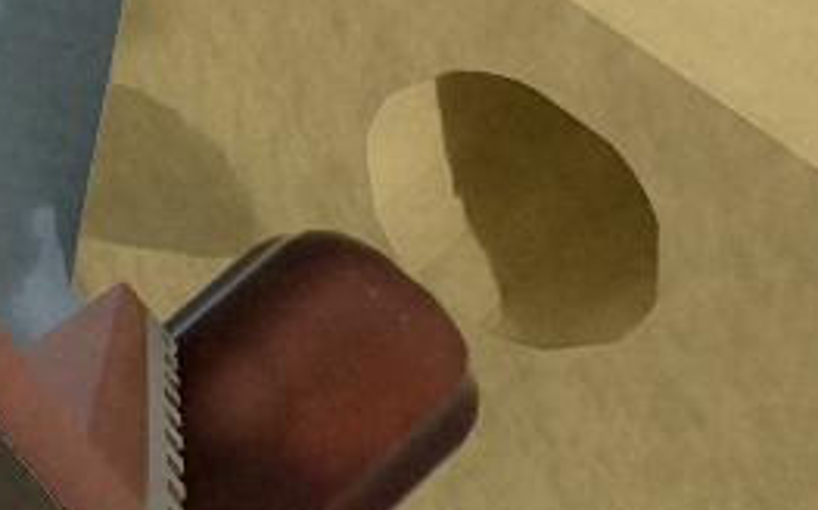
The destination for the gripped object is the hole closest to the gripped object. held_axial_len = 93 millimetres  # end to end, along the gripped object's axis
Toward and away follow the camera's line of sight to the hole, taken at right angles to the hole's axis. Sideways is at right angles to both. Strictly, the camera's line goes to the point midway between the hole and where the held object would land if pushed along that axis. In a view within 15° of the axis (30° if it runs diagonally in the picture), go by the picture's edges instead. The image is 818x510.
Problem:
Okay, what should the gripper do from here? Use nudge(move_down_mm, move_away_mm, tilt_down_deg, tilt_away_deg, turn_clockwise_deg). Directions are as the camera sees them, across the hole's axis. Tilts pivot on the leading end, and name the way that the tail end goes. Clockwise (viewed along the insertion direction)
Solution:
nudge(0.1, -2.2, -1, -11, 0)
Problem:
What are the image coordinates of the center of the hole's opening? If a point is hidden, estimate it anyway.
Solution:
[501, 217]
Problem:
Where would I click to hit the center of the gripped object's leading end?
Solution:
[393, 311]
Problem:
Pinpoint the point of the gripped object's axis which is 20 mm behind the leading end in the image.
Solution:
[239, 448]
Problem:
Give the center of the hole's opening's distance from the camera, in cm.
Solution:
13.4 cm
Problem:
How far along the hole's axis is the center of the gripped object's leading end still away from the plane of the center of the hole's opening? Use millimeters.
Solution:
14.8 mm
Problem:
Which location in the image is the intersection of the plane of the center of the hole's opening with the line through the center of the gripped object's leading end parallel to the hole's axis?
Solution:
[489, 226]
